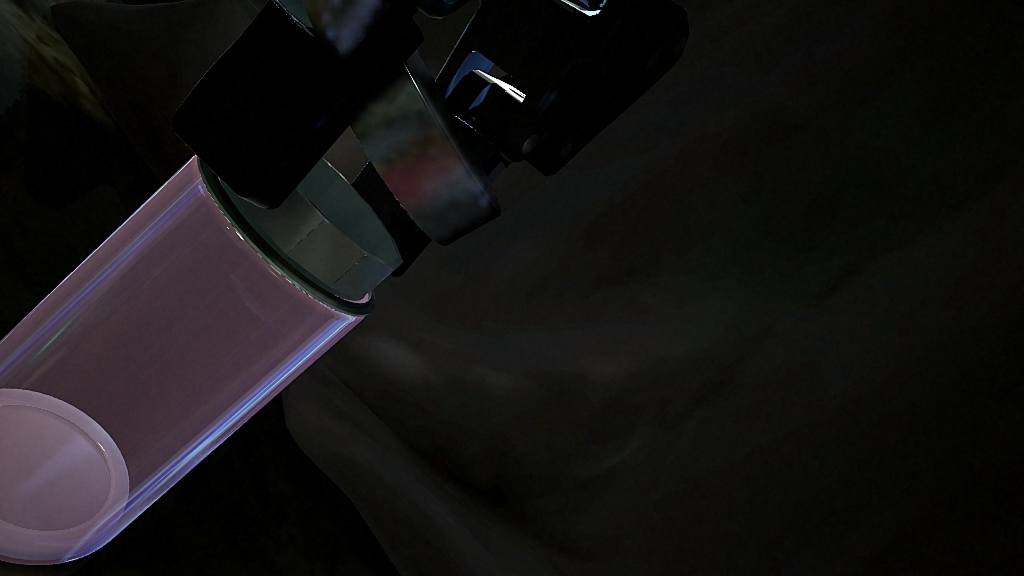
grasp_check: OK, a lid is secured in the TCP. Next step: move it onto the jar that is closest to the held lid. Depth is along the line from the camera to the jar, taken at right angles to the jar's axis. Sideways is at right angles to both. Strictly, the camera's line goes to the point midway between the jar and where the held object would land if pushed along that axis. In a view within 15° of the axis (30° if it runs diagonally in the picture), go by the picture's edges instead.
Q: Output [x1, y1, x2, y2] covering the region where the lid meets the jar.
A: [120, 0, 550, 430]
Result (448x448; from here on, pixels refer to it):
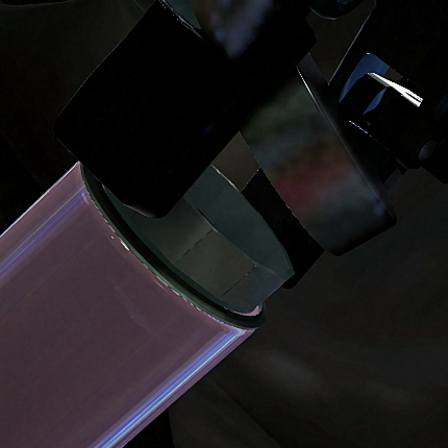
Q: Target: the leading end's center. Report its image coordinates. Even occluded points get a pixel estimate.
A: [279, 152]
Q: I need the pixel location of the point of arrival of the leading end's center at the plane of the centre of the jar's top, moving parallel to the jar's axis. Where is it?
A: [224, 203]
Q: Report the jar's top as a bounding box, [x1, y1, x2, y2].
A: [142, 123, 293, 279]
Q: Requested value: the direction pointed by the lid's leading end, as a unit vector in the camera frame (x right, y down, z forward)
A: [-0.87, 0.48, 0.12]
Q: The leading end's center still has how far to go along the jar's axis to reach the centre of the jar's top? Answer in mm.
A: 14.0 mm
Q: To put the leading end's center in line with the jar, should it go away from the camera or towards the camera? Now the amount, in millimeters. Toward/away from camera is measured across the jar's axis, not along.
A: 0.1 mm away
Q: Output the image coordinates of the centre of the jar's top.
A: [223, 202]
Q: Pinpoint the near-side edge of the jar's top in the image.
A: [204, 220]
